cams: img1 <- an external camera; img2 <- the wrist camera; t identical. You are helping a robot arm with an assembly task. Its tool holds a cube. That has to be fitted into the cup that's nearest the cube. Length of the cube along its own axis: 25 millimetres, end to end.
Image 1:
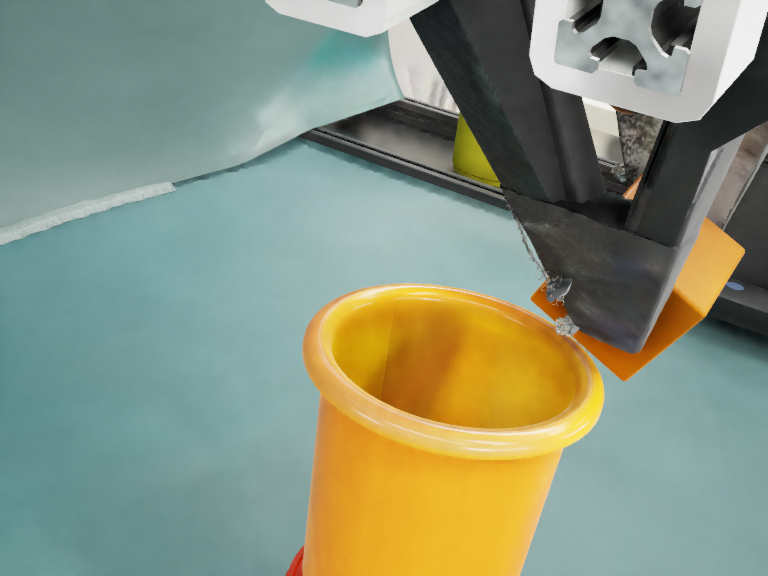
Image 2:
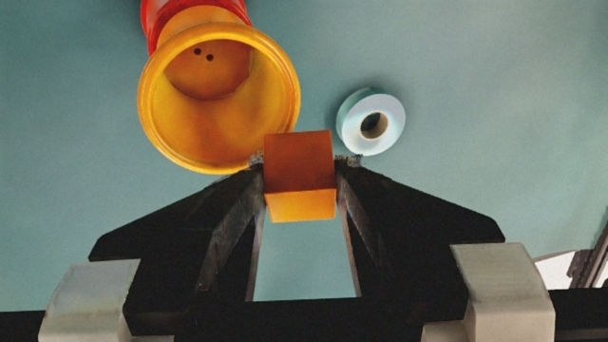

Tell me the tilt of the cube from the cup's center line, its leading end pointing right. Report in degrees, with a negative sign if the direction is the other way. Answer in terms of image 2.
19
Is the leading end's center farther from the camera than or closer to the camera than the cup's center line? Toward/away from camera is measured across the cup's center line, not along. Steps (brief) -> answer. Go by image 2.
Image 2: leading end at (298, 149), cup at (224, 107)
Image 1: leading end at (600, 309), cup at (454, 348)
Let g be the gap along the axis, d the offset away from image 2's camera, and s the offset to the right in image 2
s ≈ 19.3 mm
In image 2 it looks 23.2 mm out along the axis: 0.42 g + 0.9 d - 0.13 s = 23.2
In image 1 it looks 14.4 mm out along the axis: 0.87 g - 0.07 d + 0.48 s = 14.4
Solving: g = 7.9 mm, d = 24.9 mm
Final answer: Farther
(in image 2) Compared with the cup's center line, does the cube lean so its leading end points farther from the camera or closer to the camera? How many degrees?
23 deg closer
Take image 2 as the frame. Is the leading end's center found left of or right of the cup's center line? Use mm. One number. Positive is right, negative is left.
19.3
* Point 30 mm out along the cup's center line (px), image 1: (485, 207)
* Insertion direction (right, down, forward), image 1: [-0.15, 0.88, 0.44]
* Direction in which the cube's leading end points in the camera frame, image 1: [-0.37, 0.55, 0.75]
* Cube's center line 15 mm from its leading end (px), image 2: (300, 183)
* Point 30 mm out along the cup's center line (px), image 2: (236, 146)
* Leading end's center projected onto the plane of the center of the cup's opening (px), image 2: (293, 139)
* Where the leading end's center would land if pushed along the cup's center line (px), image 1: (590, 342)
